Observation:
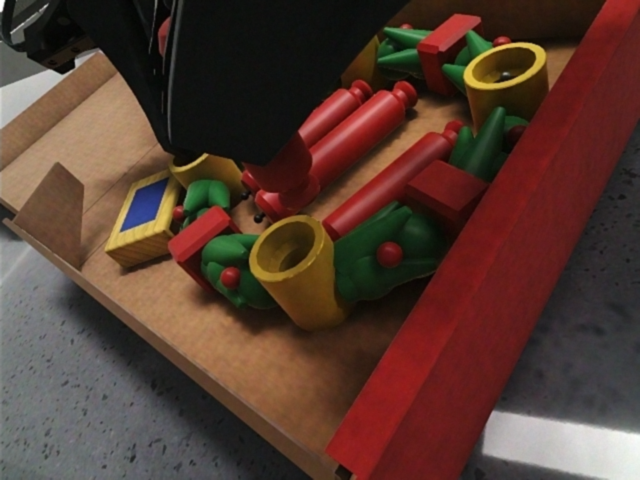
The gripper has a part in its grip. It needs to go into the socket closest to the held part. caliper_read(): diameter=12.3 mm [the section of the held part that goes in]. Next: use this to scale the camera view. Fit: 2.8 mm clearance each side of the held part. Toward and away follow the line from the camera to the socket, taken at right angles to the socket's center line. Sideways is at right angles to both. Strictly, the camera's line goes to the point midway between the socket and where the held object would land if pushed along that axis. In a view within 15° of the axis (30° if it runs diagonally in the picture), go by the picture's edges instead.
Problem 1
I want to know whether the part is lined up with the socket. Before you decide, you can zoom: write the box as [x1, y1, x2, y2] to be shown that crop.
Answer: [230, 80, 410, 260]
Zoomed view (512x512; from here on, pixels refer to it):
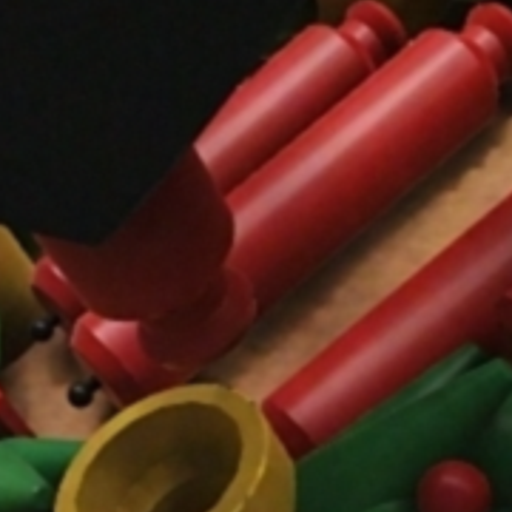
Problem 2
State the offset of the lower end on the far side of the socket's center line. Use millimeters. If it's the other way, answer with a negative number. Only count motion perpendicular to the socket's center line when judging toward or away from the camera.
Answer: 3
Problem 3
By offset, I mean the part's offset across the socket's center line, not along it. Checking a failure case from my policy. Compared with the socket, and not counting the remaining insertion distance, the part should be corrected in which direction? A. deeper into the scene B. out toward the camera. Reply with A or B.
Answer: B
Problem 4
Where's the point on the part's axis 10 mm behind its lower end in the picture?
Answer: x=156, y=255
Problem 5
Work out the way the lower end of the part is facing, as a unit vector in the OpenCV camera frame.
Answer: [0.40, 0.59, 0.70]
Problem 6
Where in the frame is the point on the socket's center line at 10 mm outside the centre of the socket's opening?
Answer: x=108, y=407
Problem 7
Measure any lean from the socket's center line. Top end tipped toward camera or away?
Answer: toward
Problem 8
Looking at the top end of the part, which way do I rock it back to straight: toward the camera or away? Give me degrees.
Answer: Away from the camera, 3°
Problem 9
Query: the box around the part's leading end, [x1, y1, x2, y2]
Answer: [148, 281, 260, 376]
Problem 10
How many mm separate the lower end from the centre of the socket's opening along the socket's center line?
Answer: 9 mm
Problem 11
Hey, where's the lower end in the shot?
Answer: x=203, y=327
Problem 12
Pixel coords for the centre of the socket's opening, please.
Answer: x=157, y=473
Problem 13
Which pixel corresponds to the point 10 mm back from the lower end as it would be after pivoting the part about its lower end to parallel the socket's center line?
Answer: x=156, y=252
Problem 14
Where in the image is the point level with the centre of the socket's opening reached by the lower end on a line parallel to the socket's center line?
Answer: x=243, y=390
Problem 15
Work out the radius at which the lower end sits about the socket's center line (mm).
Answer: 12
